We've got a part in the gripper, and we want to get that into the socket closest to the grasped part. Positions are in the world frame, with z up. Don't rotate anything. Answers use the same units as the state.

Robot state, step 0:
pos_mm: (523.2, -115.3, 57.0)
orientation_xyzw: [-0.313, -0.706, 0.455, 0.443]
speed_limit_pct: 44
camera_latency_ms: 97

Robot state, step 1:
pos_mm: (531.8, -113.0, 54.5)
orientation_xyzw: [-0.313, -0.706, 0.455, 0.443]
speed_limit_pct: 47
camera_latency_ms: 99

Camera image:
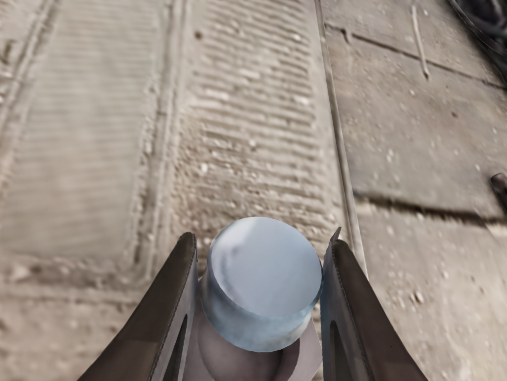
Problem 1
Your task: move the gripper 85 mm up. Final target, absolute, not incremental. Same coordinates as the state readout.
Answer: (531.8, -113.0, 139.5)
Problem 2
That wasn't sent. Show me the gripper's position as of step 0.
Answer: (523.2, -115.3, 57.0)
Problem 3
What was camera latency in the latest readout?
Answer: 99 ms
